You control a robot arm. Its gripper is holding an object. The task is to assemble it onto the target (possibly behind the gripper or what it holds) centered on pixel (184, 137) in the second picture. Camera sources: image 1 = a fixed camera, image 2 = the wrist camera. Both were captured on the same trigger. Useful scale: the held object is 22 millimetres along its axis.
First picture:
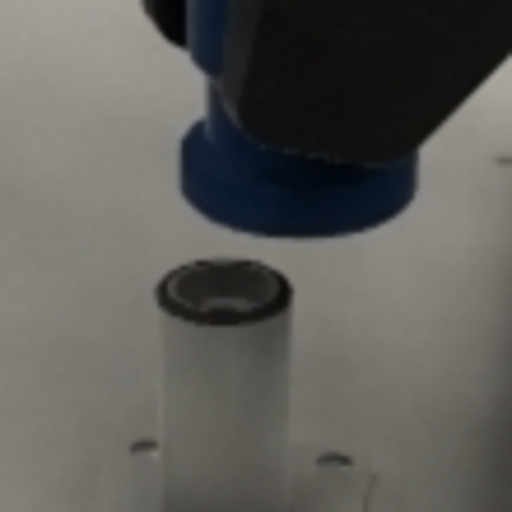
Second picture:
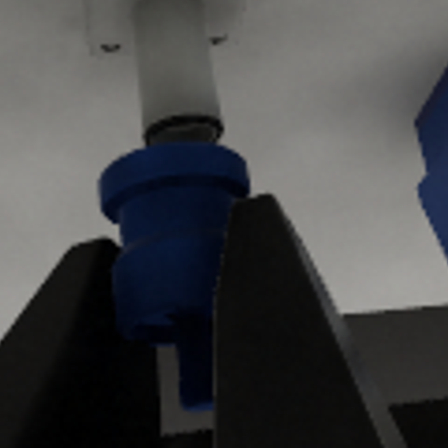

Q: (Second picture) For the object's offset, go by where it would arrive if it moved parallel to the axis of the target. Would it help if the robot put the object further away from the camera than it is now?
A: Yes

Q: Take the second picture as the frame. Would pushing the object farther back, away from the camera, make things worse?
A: No

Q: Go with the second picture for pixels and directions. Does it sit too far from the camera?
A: No.

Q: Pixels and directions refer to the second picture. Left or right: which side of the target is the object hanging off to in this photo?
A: left

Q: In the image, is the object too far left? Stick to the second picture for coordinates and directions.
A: Yes

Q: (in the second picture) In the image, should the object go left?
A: No
